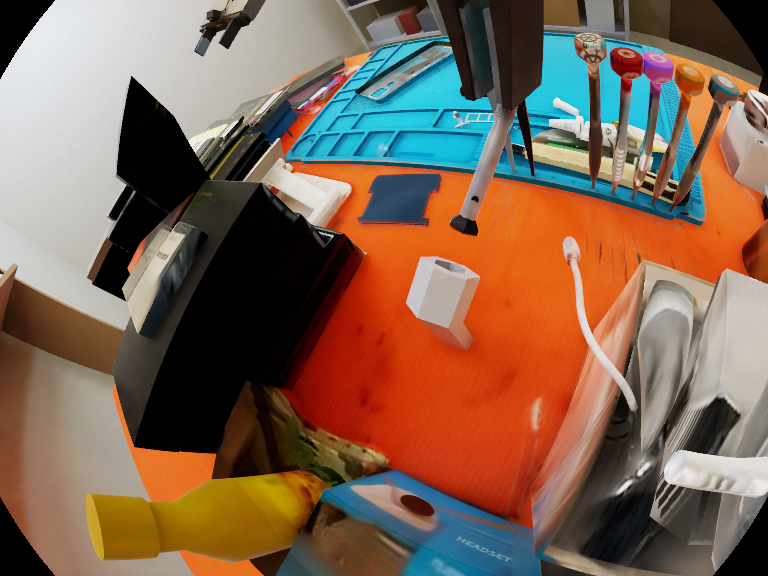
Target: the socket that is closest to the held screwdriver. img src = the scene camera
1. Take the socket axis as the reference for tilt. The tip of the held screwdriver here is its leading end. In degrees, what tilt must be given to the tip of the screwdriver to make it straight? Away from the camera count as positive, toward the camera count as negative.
-8°
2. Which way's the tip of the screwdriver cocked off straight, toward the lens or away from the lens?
Away
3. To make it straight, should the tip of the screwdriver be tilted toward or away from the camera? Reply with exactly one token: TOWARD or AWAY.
TOWARD
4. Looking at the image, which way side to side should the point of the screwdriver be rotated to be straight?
Right
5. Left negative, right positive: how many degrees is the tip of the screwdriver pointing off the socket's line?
-3°
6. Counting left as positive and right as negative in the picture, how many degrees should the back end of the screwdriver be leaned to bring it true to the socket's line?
3°
